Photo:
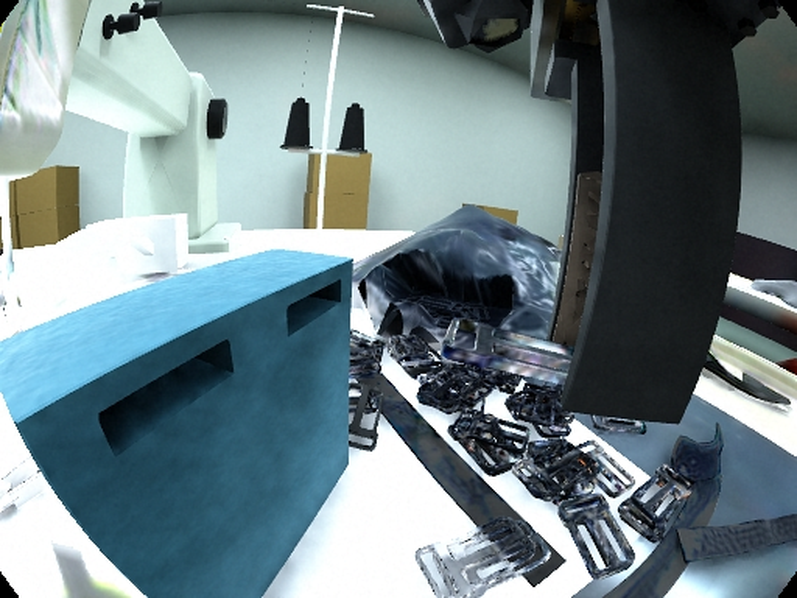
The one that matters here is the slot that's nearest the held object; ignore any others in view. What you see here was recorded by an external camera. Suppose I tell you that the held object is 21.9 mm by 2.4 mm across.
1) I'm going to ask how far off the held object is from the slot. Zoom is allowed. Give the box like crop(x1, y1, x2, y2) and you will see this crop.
crop(210, 110, 660, 560)
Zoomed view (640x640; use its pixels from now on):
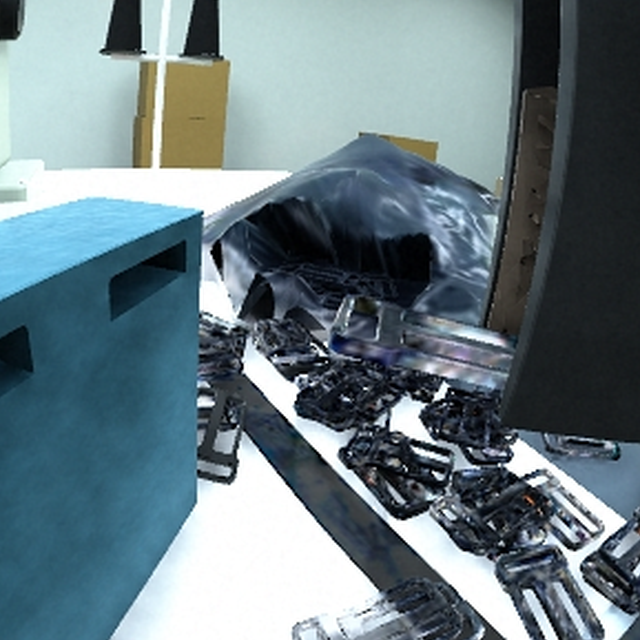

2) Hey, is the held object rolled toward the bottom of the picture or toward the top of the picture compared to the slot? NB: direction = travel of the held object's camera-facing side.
up

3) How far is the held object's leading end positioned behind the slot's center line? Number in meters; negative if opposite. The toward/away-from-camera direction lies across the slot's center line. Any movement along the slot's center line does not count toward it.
-0.0006

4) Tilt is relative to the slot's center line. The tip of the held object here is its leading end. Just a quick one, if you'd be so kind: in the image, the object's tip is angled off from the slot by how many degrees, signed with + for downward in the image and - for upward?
-4°

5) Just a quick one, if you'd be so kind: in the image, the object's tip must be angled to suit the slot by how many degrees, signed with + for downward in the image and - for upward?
+4°

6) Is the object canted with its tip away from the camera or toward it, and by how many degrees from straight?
Tip toward the camera, 2°

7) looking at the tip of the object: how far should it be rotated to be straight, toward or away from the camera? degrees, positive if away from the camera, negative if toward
+2°

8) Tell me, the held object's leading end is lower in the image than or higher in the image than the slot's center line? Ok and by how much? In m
lower, 0.0010 m

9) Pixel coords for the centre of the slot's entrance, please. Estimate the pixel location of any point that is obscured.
(152,275)

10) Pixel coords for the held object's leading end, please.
(337,316)

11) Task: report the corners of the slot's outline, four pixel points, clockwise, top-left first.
(108,278), (187,238), (185,272), (110,322)

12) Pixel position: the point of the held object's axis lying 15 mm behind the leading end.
(431,340)

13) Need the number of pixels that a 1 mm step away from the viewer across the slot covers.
2.7

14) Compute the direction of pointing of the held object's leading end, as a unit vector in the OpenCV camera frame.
[-0.95, -0.23, 0.22]

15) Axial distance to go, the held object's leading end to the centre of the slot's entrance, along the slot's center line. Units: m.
0.0321 m
